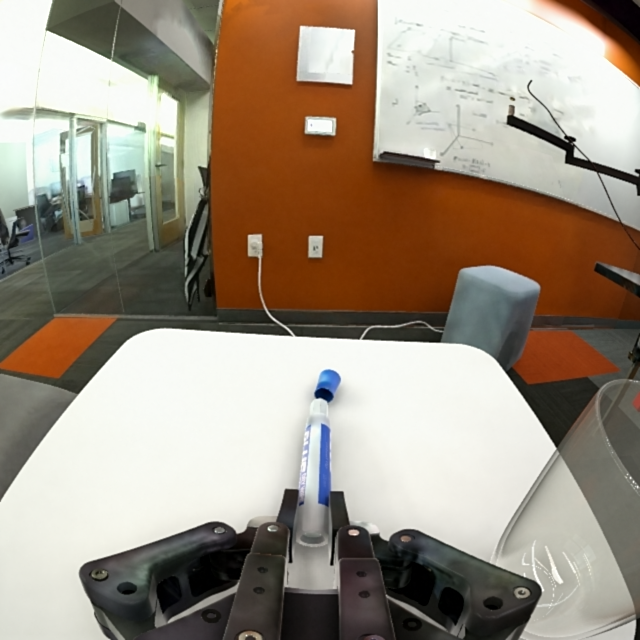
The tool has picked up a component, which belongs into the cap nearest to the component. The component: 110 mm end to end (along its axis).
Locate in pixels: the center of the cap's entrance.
[323, 395]

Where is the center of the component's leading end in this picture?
[319, 405]

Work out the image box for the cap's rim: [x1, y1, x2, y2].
[315, 388, 332, 402]

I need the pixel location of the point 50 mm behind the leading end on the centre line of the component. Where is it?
[316, 453]

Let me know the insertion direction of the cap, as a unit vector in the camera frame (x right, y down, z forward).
[0.23, -0.41, 0.88]

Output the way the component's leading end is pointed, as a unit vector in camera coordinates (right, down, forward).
[0.03, -0.36, 0.93]

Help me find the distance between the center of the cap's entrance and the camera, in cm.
24.9 cm

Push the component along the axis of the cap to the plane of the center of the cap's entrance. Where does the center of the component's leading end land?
[324, 391]

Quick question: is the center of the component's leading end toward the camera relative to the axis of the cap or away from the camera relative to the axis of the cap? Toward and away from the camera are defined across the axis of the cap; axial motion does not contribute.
toward

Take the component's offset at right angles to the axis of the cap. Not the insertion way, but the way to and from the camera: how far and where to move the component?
3.9 mm farther from the camera

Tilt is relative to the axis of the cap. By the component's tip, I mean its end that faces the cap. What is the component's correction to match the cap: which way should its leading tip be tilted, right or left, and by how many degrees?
Right, 10.3 degrees

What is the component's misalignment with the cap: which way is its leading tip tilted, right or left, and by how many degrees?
Left, 10.3 degrees

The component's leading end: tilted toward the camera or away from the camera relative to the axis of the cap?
away
